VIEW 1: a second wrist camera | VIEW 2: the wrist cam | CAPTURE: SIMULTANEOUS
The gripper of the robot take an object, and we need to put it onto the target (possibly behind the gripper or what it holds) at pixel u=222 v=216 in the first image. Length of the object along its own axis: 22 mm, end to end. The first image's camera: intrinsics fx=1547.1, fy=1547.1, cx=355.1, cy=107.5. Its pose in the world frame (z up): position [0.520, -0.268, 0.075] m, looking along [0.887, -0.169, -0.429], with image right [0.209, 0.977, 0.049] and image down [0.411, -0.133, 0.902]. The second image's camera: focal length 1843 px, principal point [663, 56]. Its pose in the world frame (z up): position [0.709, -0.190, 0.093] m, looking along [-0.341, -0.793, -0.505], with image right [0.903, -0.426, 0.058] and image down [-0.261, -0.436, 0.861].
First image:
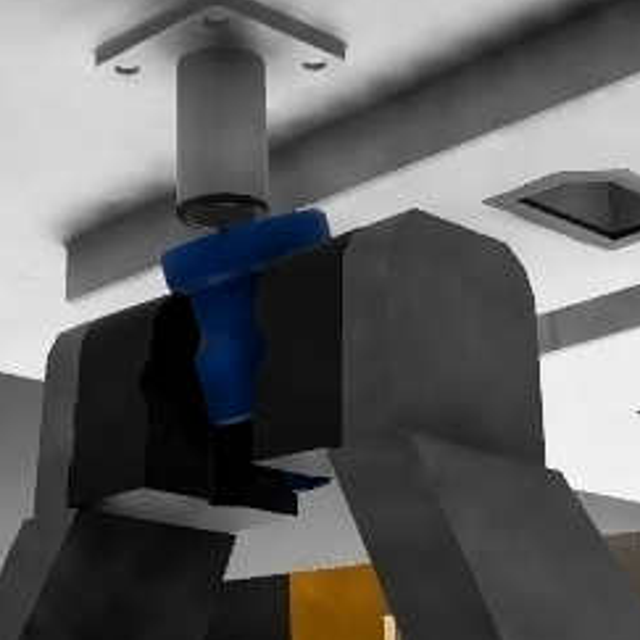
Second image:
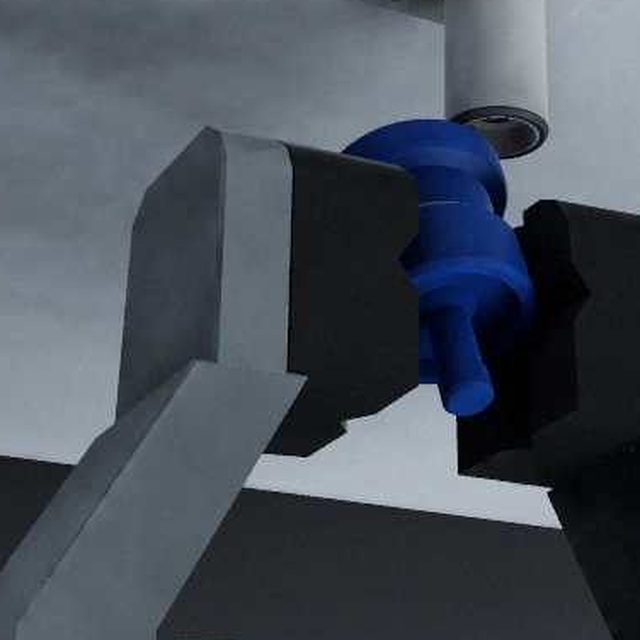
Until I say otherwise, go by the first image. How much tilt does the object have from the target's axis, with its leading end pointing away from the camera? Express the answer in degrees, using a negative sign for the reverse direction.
-16.8
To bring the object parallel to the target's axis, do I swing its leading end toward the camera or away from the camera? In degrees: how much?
Away, 16.8 deg
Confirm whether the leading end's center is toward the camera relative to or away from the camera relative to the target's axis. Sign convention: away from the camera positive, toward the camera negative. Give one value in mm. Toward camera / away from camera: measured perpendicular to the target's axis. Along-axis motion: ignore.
-6.7
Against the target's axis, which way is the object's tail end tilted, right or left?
Right
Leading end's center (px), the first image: [241, 231]
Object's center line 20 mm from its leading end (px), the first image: [306, 462]
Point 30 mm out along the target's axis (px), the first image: [227, 559]
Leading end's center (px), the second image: [409, 184]
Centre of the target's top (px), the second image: [496, 137]
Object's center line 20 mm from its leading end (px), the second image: [462, 378]
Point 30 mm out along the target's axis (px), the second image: [501, 507]
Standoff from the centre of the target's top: 4.0 mm
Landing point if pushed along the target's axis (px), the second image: [410, 138]
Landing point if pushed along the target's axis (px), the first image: [240, 187]
